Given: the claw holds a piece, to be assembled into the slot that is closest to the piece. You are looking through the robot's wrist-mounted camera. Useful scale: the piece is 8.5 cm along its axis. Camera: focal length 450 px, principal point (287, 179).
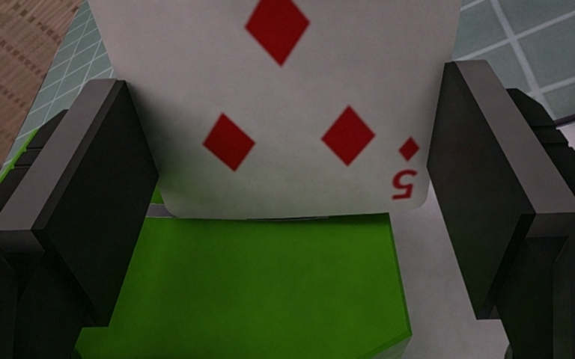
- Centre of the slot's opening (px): (189, 212)
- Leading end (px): (294, 215)
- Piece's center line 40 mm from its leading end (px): (278, 39)
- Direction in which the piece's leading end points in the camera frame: [0.07, 0.74, 0.67]
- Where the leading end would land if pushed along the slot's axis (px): (293, 225)

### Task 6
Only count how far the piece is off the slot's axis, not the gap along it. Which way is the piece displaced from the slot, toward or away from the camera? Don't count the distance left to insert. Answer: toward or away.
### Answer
toward

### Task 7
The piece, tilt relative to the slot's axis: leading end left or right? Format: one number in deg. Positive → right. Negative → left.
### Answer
8

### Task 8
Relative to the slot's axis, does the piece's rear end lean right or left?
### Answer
Left

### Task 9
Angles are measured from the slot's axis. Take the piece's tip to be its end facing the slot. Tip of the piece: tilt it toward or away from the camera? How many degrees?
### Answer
Away, 2°

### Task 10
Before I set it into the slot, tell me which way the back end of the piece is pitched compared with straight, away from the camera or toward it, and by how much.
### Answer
Away from the camera by 2°
